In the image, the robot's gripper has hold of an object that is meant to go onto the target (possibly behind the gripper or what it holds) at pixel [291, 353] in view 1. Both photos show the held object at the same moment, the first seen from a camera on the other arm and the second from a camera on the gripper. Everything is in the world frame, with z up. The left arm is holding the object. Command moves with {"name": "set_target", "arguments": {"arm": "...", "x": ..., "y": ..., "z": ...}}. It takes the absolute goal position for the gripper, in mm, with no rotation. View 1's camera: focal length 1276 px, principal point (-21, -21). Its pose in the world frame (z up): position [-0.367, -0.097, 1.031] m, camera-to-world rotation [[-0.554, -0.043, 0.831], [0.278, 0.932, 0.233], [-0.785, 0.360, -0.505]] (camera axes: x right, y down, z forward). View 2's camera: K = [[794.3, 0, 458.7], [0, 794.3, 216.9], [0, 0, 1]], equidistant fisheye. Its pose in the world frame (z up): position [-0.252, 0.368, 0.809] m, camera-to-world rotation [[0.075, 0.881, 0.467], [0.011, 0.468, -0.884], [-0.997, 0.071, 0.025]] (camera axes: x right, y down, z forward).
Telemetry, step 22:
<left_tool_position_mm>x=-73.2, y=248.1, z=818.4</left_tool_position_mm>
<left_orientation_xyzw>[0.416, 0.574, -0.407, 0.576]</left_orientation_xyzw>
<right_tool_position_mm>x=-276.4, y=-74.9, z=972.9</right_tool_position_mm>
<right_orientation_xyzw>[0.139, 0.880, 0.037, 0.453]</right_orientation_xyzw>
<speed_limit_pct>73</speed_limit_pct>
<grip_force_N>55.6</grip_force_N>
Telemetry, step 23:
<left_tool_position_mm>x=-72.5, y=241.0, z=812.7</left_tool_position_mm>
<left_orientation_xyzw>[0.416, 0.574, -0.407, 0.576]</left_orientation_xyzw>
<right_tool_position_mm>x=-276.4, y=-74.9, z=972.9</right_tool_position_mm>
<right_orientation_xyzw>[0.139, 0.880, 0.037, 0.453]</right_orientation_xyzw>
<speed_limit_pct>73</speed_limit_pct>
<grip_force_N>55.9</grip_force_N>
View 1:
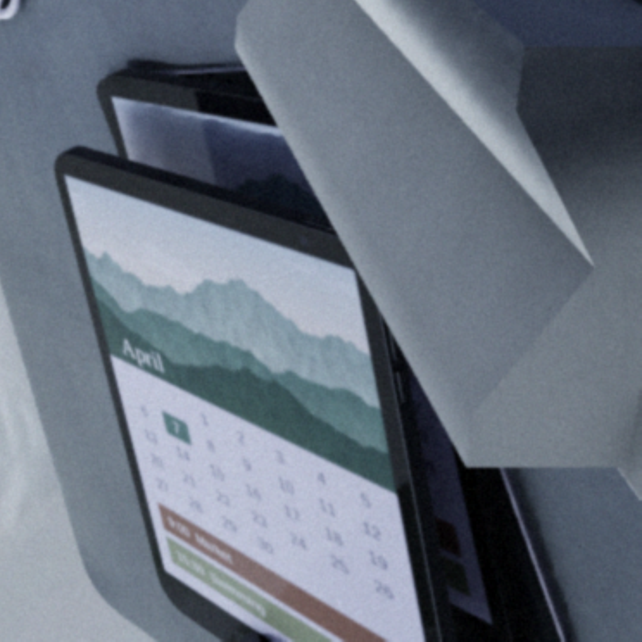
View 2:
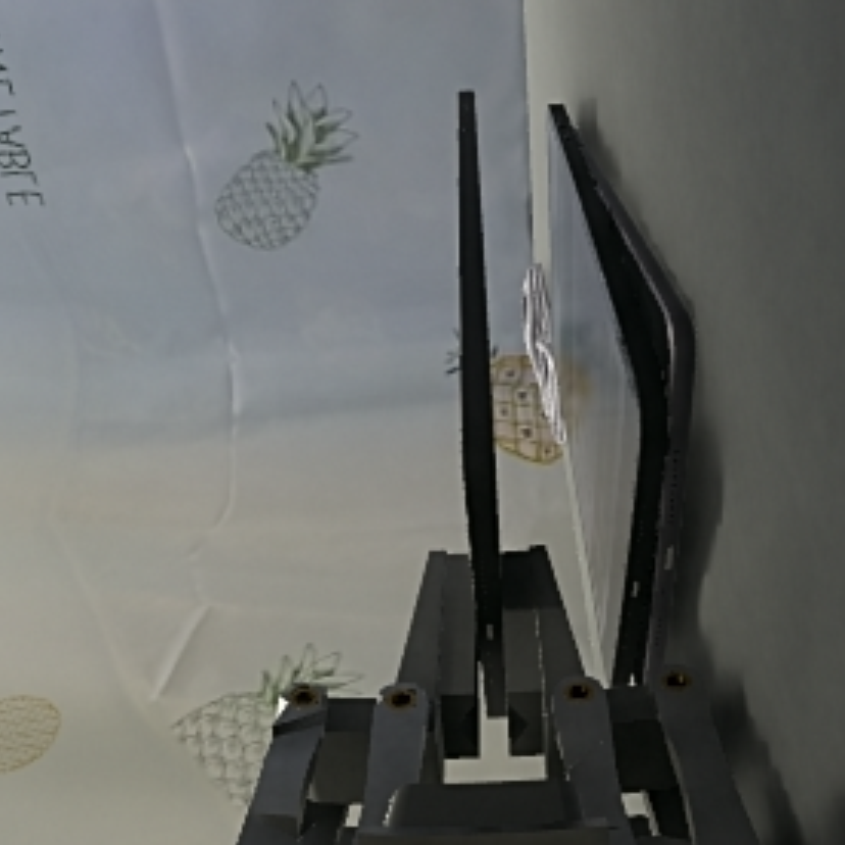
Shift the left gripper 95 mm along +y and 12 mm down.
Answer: {"name": "set_target", "arguments": {"arm": "left", "x": -72.5, "y": 336.0, "z": 800.7}}
